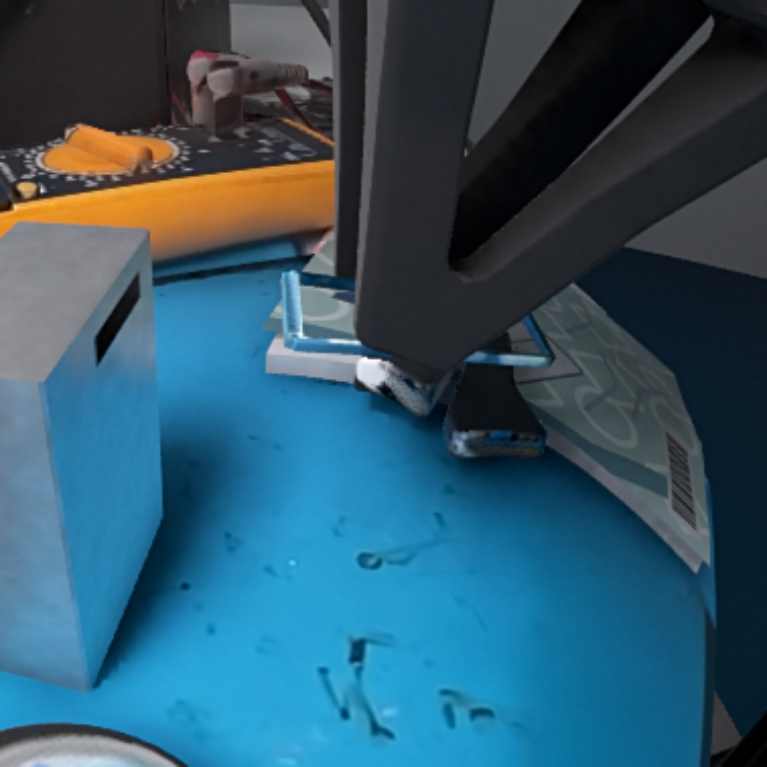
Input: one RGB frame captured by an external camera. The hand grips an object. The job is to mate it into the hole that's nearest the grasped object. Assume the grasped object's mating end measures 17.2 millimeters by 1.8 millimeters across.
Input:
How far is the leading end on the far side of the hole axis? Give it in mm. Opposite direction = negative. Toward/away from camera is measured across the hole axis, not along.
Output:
-2
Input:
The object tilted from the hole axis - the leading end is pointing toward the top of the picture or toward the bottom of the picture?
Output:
up
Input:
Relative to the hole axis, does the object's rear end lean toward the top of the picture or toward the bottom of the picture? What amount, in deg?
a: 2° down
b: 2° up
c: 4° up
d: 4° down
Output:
a
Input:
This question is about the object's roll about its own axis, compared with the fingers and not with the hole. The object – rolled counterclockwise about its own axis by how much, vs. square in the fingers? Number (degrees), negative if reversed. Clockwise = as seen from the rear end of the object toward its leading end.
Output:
8
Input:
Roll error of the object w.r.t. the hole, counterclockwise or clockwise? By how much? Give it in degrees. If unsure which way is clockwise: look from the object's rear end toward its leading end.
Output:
counterclockwise, 7°
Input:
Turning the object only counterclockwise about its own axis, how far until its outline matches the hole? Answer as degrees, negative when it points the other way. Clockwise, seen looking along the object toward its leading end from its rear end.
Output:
-7
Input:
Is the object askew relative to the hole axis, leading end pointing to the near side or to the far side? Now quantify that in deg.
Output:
near side, 13°
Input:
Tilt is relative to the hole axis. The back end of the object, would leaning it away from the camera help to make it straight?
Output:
No
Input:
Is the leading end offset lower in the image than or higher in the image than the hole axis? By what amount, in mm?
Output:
higher, 4 mm
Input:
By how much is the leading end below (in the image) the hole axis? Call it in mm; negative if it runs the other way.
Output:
-4
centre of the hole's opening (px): (119, 316)
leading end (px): (282, 307)
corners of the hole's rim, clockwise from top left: (137, 272), (139, 298), (97, 365), (95, 337)
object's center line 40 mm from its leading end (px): (544, 350)
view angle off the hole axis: 73°
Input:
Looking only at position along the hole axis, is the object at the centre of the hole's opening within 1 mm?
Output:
no
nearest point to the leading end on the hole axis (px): (281, 334)
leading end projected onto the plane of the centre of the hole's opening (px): (117, 290)
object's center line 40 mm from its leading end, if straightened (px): (566, 345)
